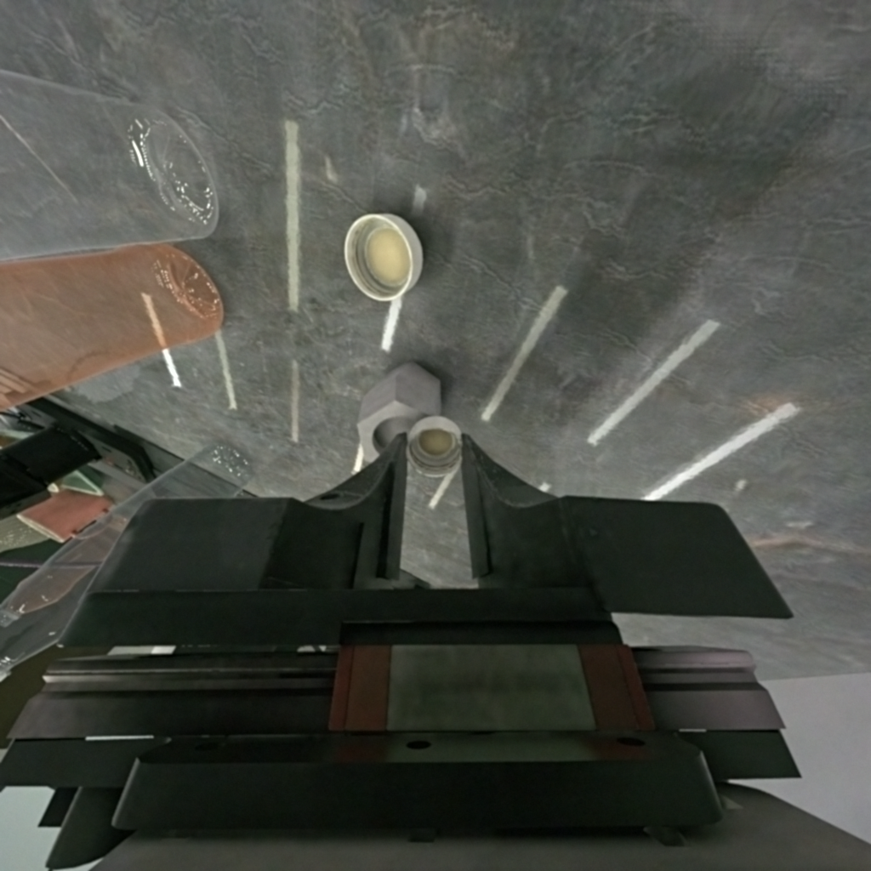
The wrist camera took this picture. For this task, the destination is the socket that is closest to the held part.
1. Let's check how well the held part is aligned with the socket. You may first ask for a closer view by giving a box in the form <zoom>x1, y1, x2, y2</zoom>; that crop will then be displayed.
<zoom>330, 330, 540, 540</zoom>
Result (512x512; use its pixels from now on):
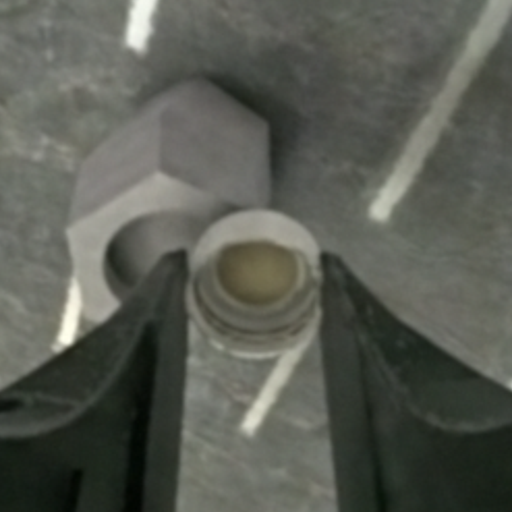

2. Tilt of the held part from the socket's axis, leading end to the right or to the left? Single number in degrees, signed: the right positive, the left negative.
6

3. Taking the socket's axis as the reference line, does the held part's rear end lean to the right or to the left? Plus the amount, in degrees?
6° left

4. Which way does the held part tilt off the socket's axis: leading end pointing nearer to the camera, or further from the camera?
further

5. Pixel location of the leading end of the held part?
[257, 266]

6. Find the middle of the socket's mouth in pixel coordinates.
[170, 268]

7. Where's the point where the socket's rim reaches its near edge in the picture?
[162, 209]

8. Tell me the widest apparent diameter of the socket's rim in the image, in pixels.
134

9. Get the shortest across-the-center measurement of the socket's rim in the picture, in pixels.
110

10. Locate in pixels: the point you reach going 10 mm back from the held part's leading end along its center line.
[256, 289]

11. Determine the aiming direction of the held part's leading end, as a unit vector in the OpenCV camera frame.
[0.01, -0.48, 0.88]

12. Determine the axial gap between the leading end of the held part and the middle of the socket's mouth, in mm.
3.4

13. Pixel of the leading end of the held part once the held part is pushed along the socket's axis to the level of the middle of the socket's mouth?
[255, 258]
